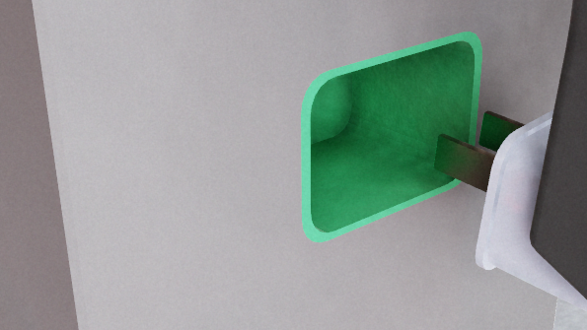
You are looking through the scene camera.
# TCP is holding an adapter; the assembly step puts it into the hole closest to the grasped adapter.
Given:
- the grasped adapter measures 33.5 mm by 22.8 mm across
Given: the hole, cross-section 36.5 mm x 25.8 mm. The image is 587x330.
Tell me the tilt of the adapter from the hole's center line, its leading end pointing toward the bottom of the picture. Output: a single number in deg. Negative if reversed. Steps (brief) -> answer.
Leading end at (460, 138)
10 mm back along its center line: (513, 160)
If it were straight, that would be at (509, 156)
The difference has a component of 2.4 px toward the bottom of the picture
At about 6.39 px/mm, that's 2.4 / 6.39 = 0.4 mm
Its back end leans asin(0.4 / 10) = 2° that way, so its leading end points toward the top of the picture
So: -2
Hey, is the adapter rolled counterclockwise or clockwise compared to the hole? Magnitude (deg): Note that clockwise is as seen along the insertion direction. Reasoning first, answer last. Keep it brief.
Across its leading end, its midline runs from (457, 155) to (463, 121)
Matched to the hole, that would run from (457, 155) to (463, 121)
So it's rolled about 0°
So: 0 deg
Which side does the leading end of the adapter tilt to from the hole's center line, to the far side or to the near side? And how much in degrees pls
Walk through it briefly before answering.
Leading end at (460, 138)
10 mm back along its center line: (513, 160)
If it were straight, that would be at (509, 156)
The difference has a component of 5.2 px to the far side
At about 3.51 px/mm, that's 5.2 / 3.51 = 1.5 mm
Its back end leans asin(1.5 / 10) = 9° that way, so its leading end points to the near side
So: Near side, 9 deg
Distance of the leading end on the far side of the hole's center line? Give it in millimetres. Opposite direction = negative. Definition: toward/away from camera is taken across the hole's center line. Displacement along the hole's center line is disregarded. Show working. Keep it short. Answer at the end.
Leading end at (460, 138), hole at (396, 135)
Gap along the axis ≈ 4.2 mm
Pushed straight in, it lands at (441, 131)
Its miss has a component of 40.6 px to the far side
Scale that way ≈ 3.8 px/mm
Offset = 40.6 / 3.8 = 10.7 mm
So: 10.7
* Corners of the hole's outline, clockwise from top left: (310, 84), (477, 35), (465, 176), (310, 240)
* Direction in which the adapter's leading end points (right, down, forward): [-0.69, -0.39, 0.60]
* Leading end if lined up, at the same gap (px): (415, 142)
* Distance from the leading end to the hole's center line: 11.1 mm
